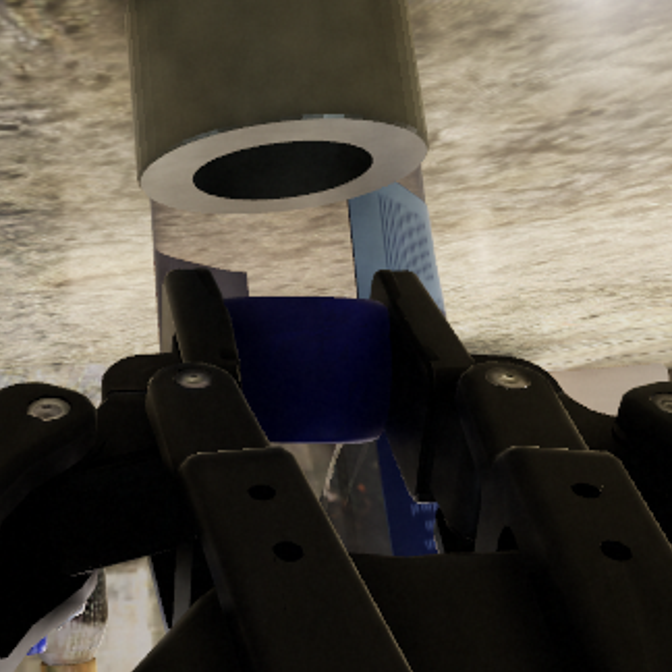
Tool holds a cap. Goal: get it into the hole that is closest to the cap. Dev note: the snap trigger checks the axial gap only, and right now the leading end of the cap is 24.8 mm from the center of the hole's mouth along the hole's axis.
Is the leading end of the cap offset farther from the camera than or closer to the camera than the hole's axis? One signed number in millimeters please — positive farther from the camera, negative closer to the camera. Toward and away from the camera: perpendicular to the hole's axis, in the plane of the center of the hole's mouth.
-7.3
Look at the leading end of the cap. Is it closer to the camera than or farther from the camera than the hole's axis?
closer
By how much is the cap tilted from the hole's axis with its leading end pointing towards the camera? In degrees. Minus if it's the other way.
6
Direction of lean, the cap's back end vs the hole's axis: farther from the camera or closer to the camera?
farther
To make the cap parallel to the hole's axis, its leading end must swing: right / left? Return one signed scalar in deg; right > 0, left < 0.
-7
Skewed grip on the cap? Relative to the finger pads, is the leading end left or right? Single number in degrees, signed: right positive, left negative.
2
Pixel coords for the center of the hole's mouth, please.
(281, 173)
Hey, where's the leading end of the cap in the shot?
(295, 301)
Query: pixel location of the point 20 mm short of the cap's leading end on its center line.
(293, 422)
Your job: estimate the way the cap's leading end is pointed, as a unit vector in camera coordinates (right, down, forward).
[0.03, -0.99, 0.10]
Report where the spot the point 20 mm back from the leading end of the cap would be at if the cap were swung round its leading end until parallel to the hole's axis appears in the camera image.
(309, 421)
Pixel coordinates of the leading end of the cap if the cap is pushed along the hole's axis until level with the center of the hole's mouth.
(279, 160)
